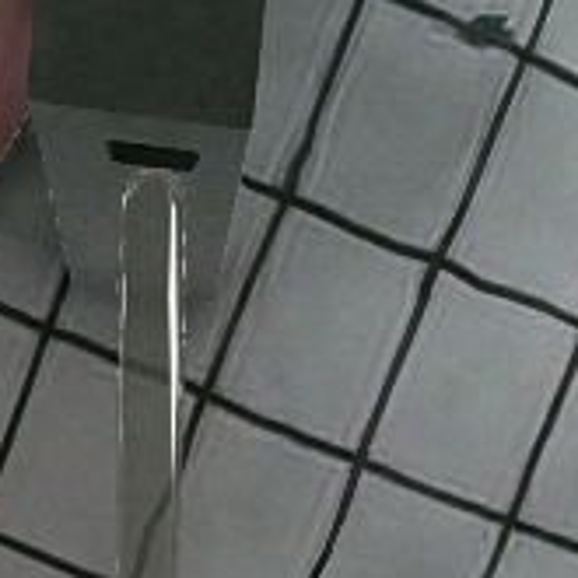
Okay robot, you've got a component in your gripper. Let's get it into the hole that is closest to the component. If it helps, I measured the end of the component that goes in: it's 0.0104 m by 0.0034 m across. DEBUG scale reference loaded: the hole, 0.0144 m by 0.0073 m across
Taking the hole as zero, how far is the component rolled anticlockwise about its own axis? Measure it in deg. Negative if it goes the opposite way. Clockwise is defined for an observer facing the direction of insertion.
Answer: -1
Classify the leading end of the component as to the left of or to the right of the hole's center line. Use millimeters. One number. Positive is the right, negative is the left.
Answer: 0.5
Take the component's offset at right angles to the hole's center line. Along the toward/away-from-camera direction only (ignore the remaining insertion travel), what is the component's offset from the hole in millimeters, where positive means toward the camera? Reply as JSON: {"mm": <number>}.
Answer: {"mm": 3.1}
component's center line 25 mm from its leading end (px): (151, 340)
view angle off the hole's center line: 66°
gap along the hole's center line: 3.4 mm
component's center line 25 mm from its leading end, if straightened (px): (137, 338)
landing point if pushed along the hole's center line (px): (156, 147)
